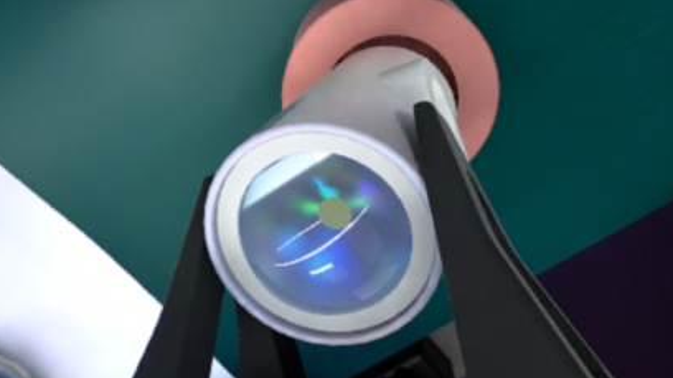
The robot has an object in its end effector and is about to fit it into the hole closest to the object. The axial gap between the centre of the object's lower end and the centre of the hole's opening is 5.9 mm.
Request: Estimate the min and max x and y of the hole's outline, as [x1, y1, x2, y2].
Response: [322, 35, 458, 163]

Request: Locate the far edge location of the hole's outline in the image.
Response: (402, 162)

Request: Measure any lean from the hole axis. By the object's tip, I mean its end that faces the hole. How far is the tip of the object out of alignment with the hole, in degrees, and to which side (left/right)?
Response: 10 degrees, right

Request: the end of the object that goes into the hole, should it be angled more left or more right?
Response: left

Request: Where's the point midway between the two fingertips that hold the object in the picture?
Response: (321, 146)

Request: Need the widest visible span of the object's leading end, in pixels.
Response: 136

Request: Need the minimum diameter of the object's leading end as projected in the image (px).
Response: 130

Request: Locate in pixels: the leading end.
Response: (387, 114)

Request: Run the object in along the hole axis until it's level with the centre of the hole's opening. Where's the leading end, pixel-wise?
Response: (385, 107)

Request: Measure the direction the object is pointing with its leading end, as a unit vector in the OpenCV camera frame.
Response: [0.18, -0.33, 0.93]

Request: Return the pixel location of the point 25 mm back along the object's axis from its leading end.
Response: (376, 134)

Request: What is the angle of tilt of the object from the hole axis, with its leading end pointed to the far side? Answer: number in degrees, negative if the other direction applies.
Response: 9

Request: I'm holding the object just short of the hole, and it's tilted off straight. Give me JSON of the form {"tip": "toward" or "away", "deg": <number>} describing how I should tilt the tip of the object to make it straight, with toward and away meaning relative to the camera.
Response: {"tip": "toward", "deg": 9}

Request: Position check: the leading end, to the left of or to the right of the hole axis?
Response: left

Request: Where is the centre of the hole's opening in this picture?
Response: (390, 102)

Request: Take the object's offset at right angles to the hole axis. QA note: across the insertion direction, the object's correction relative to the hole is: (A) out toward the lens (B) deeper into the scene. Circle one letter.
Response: A

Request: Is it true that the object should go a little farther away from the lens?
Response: No

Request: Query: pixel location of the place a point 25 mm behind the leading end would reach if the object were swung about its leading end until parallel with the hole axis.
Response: (392, 143)
